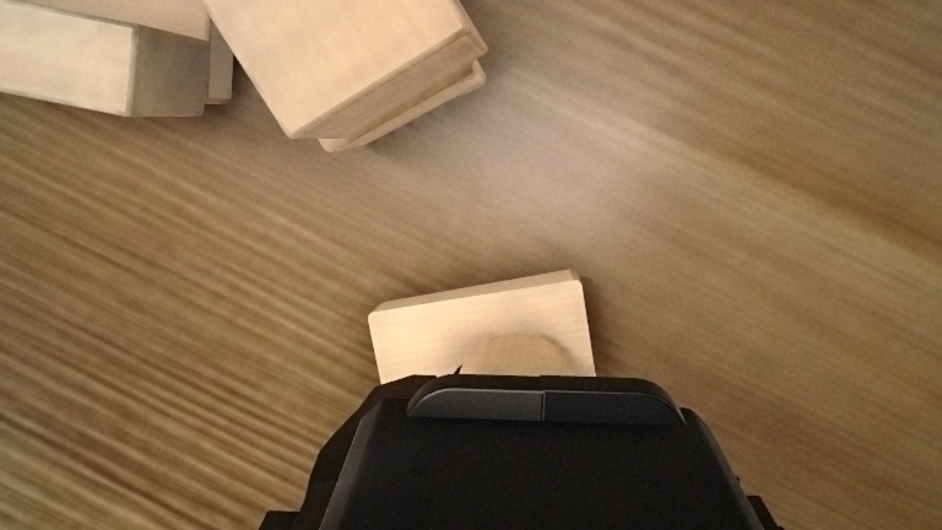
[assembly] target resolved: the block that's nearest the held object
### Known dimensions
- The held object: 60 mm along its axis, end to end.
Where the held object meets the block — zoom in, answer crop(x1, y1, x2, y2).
crop(180, 0, 710, 530)
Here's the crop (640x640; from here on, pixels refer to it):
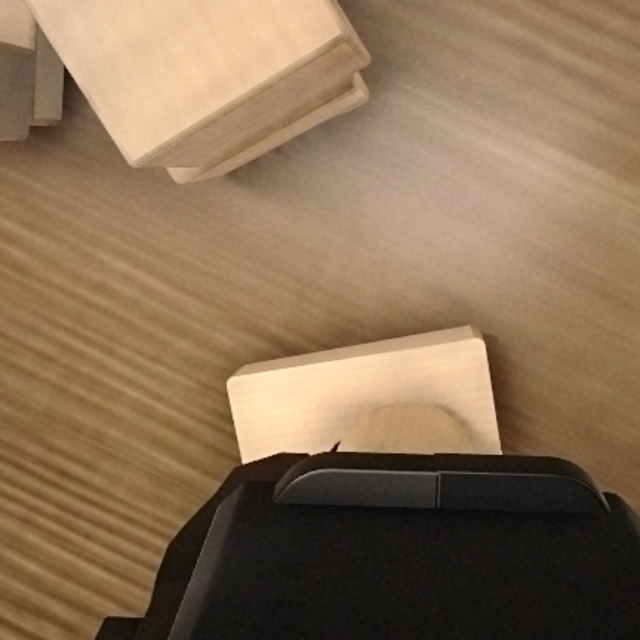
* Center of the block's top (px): (374, 477)
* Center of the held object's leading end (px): (406, 471)
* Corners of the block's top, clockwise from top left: (224, 377), (484, 335), (523, 577), (271, 611)
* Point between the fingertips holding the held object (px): (407, 546)
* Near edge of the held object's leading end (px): (415, 401)
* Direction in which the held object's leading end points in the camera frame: [0.04, -0.18, 0.98]

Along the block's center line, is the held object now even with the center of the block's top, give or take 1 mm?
No
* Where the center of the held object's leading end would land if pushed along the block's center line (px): (406, 462)

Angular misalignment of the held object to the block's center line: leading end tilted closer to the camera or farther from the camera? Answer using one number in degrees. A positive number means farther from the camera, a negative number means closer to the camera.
0

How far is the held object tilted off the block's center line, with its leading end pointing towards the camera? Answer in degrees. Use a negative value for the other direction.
0

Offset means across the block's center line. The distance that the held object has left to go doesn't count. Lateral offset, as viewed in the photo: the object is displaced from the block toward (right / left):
Right

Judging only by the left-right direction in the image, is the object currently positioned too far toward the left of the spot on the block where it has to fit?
No

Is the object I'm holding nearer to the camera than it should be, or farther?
It's nearer than it should be.

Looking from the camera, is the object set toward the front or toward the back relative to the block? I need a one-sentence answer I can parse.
It is set toward the front.
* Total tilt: 2 degrees
